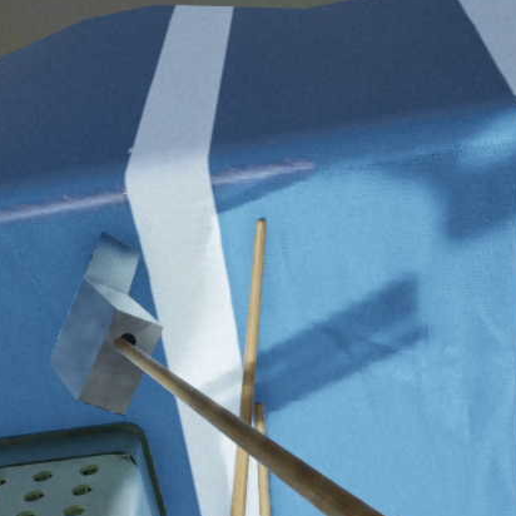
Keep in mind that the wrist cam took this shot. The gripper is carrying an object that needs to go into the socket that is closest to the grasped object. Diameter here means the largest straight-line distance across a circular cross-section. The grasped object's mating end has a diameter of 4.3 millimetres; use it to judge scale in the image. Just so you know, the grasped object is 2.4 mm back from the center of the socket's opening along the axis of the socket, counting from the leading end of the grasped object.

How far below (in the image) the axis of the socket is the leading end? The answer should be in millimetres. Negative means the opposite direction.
-1
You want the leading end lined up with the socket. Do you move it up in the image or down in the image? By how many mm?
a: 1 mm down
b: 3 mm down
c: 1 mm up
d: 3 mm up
a
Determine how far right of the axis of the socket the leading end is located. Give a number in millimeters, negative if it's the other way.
-4
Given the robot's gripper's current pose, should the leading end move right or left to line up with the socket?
Right
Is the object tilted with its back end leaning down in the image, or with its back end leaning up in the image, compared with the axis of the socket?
Up
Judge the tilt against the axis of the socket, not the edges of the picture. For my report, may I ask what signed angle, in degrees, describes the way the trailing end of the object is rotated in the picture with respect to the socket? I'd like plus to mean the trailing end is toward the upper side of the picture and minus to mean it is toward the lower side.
+3.2°
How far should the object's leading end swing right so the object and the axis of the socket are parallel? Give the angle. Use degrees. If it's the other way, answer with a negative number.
2.3
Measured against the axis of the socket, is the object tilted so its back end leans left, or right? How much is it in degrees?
Right, 2.3 degrees
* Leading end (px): x=117, y=341
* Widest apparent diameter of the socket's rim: 19 px
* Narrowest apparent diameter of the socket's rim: 17 px
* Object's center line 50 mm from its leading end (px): x=180, y=388
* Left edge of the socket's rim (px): x=117, y=343
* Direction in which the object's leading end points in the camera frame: [-0.38, -0.34, 0.86]
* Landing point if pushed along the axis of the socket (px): x=114, y=339
